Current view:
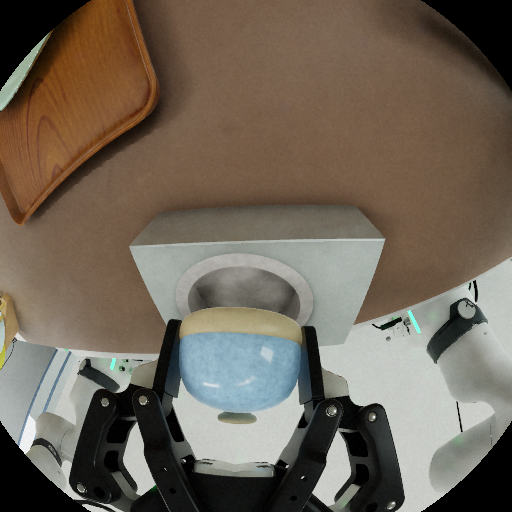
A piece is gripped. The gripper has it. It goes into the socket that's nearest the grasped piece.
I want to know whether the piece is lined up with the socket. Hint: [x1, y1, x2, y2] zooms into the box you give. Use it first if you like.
[130, 252, 390, 512]
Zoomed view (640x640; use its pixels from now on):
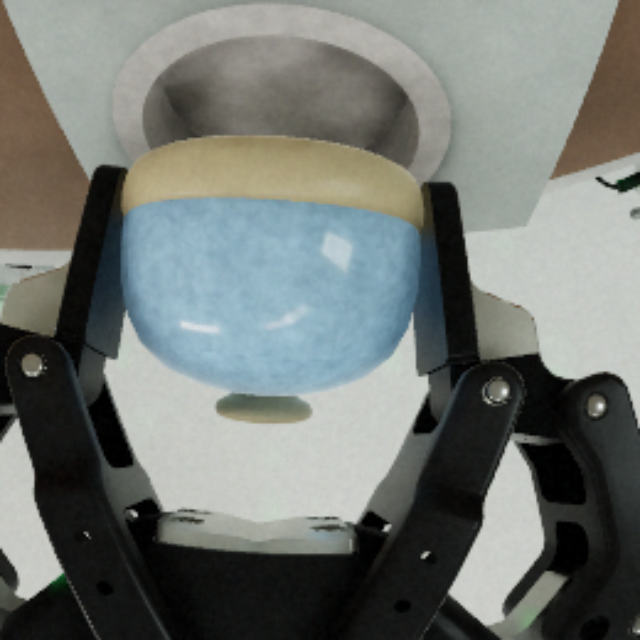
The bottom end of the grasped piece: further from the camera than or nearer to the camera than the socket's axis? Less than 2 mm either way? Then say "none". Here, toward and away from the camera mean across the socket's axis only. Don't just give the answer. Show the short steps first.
Leading end at (273,188), socket at (279,145)
Gap along the axis ≈ 12.5 mm
Pushed straight in, it lands at (277,145)
Its miss has a component of 0.5 px further from the camera
Scale that way ≈ 2.65 px/mm
Offset = 0.5 / 2.65 = 0.2 mm
So: none
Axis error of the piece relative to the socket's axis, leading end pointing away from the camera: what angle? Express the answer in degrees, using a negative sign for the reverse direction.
-17
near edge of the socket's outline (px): (289,36)
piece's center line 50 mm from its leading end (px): (263,414)
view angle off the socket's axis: 50 deg
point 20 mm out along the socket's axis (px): (273,216)
